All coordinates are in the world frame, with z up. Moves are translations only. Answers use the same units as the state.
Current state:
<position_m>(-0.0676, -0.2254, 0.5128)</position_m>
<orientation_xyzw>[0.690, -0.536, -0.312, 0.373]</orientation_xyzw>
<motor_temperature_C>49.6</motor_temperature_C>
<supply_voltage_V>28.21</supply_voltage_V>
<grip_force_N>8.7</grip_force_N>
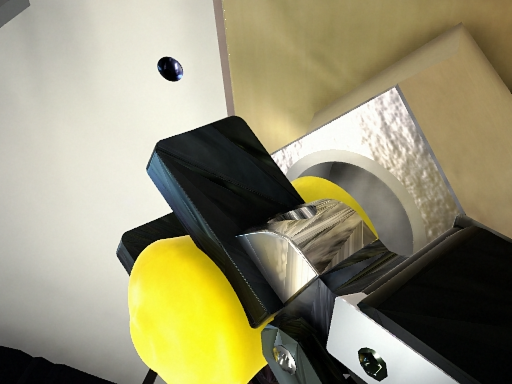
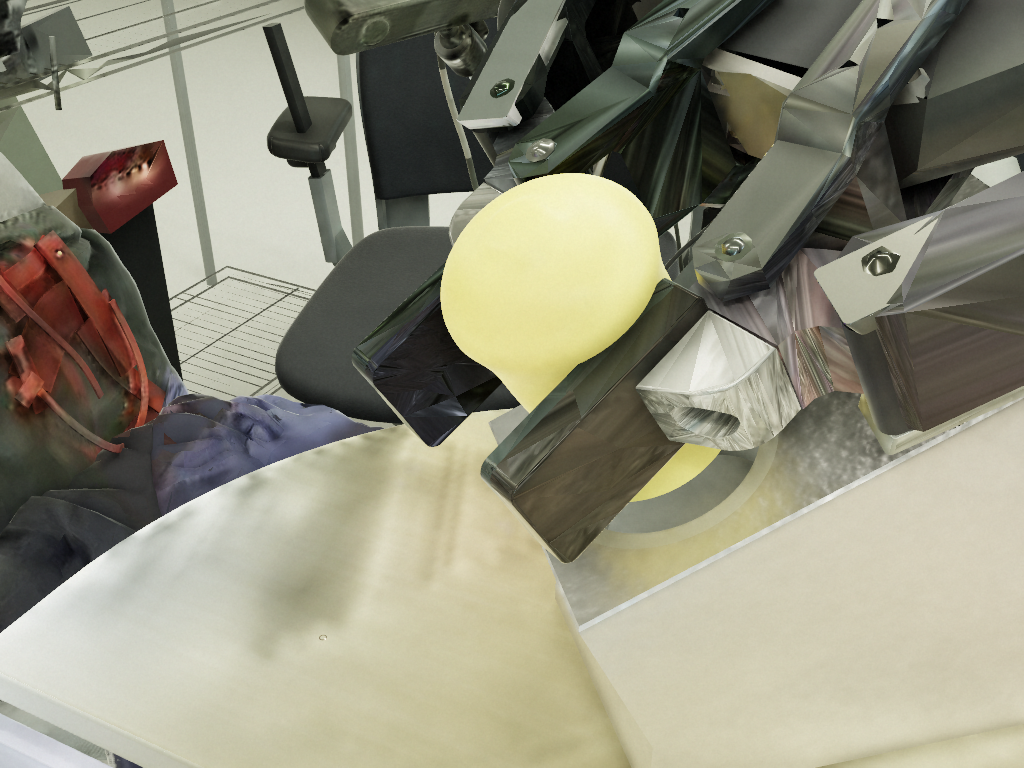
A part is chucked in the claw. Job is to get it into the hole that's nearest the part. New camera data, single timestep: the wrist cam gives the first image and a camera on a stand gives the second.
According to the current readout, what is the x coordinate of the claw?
-0.0676
